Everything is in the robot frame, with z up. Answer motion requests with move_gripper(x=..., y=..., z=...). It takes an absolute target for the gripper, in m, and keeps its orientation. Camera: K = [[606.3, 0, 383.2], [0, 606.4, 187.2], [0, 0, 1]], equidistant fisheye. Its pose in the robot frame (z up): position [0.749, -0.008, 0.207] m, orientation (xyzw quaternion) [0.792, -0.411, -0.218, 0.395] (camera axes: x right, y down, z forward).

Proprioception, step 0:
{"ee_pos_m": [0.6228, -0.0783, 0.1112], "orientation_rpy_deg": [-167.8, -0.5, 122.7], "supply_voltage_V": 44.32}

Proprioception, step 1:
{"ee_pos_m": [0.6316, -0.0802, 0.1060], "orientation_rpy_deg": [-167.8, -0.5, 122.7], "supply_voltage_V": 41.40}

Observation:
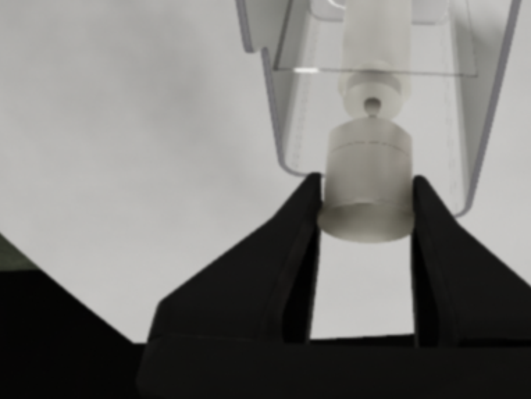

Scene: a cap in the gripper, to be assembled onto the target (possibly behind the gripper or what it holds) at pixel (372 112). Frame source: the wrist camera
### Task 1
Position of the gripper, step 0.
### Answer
[0.6228, -0.0783, 0.1112]

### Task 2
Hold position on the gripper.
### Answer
move_gripper(x=0.6316, y=-0.0802, z=0.1060)
